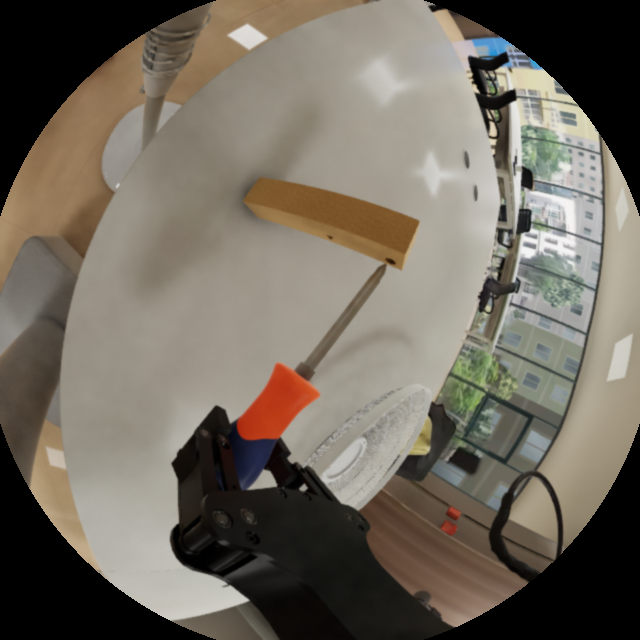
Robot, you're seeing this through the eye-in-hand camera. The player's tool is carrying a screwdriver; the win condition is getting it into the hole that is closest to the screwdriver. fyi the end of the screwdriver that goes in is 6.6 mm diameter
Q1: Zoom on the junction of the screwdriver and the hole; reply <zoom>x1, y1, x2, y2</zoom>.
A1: <zoom>330, 240, 430, 340</zoom>
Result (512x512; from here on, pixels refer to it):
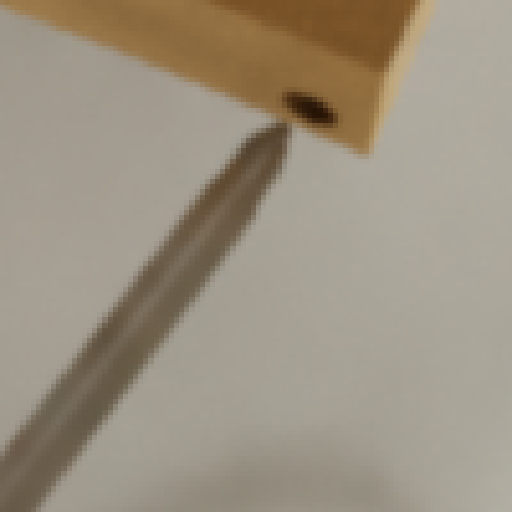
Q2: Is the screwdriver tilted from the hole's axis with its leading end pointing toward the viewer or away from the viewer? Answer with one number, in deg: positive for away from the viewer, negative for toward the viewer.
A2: +11.1
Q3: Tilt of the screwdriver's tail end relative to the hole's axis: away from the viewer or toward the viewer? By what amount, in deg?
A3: Toward, 11.1°
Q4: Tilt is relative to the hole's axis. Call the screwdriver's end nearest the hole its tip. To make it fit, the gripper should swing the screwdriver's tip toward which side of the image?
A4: Left
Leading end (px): (285, 126)
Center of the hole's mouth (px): (309, 109)
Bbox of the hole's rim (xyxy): [281, 91, 337, 126]
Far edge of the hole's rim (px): (304, 119)
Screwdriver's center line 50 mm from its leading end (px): (38, 457)
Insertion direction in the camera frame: [0.47, -0.88, 0.02]
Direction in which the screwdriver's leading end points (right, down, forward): [0.61, -0.77, 0.18]
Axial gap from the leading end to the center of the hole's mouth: 0.0041 m
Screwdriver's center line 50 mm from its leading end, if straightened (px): (95, 504)
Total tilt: 14.1°
